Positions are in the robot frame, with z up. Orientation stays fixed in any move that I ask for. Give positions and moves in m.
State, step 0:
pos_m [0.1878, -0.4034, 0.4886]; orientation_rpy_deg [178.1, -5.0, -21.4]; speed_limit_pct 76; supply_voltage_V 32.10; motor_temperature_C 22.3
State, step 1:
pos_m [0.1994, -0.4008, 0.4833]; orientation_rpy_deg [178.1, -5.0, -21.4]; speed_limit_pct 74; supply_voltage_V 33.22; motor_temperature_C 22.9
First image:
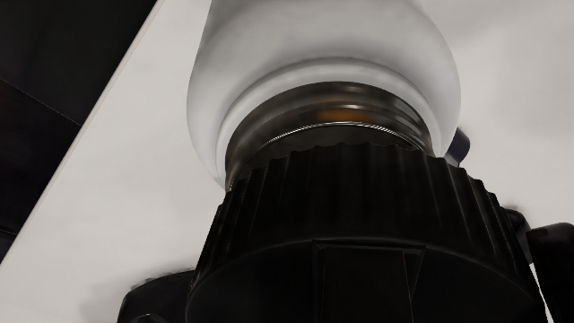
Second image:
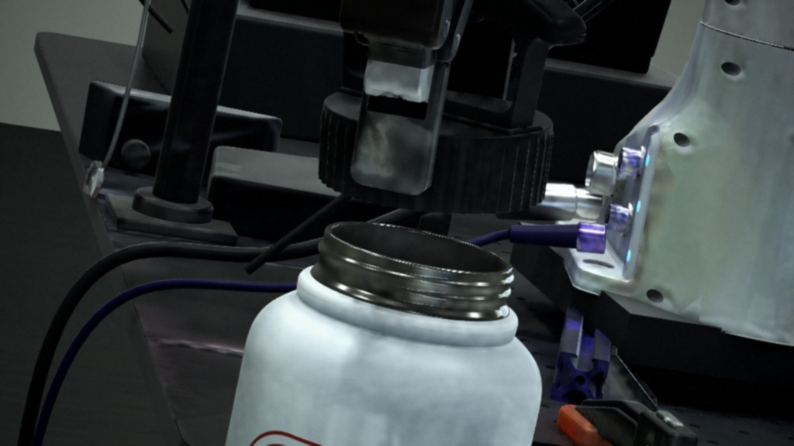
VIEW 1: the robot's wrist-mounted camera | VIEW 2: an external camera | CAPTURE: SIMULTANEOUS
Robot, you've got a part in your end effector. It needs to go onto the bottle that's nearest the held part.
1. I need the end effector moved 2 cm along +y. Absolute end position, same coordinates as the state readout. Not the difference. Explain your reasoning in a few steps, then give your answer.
Now at [0.1994, -0.4008, 0.4833]
Move by [0.0000, 0.0200, 0.0000]
x: 0.1994 + 0.0000 = 0.1994
y: -0.4008 + 0.0200 = -0.3808
z: 0.4833 + 0.0000 = 0.4833
So: [0.1994, -0.3808, 0.4833]
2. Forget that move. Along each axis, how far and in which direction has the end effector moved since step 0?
[0.0116, 0.0026, -0.0053]
